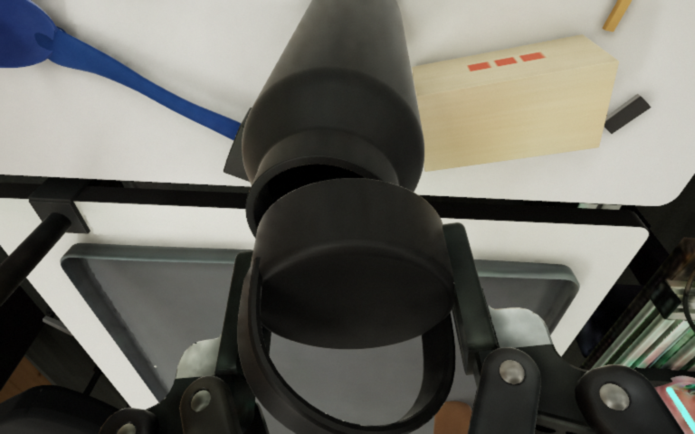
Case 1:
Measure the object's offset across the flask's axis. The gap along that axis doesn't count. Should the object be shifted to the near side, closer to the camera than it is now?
Yes

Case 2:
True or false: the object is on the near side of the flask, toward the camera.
False

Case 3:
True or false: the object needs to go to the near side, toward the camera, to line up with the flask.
True

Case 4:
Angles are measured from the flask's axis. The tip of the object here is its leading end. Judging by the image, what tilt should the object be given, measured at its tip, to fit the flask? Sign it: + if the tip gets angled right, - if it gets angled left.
4°

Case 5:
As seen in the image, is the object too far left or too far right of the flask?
Too far right

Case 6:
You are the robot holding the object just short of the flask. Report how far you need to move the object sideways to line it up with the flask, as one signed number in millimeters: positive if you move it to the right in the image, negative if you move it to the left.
-10 mm

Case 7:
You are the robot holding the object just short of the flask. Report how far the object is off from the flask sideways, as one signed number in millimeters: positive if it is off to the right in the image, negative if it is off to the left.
+10 mm

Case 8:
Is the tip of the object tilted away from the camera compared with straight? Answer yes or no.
no

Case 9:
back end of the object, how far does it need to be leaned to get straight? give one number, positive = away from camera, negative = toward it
-8°

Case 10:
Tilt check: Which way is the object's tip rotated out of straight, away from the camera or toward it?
The tip is rotated 8° toward the camera.
